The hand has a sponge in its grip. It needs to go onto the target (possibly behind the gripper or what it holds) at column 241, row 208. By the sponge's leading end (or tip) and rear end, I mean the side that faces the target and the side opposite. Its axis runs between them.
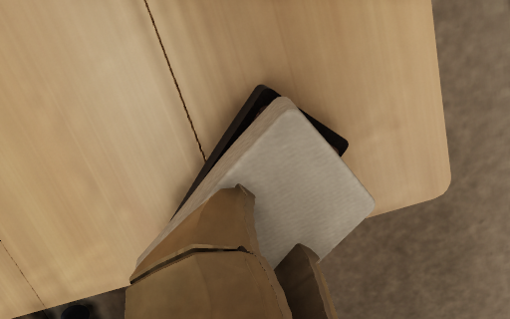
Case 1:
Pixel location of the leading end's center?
(254, 217)

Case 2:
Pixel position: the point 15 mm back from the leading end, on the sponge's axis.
(259, 236)

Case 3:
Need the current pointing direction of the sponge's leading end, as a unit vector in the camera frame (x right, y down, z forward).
[-0.16, -0.45, 0.88]

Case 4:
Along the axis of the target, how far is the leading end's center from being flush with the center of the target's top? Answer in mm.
13.0 mm

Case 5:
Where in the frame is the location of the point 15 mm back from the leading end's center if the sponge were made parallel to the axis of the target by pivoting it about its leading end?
(255, 233)

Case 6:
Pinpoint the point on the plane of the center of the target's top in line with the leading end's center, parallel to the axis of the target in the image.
(254, 206)

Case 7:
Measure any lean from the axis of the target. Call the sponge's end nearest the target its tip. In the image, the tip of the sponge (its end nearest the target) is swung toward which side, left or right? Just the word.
left

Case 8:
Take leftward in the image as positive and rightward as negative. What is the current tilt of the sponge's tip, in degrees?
8.2°

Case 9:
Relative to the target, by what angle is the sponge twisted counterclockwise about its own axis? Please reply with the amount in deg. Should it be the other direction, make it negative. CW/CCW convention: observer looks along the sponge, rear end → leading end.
-5.9

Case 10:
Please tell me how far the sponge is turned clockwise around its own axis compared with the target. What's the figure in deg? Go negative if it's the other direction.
5.9

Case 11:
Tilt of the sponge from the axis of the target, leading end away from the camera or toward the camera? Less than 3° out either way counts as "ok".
Toward

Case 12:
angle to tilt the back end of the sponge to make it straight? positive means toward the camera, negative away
+7.8°

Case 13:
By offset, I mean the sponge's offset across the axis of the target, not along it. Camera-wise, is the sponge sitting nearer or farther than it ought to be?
nearer

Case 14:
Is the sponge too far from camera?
No
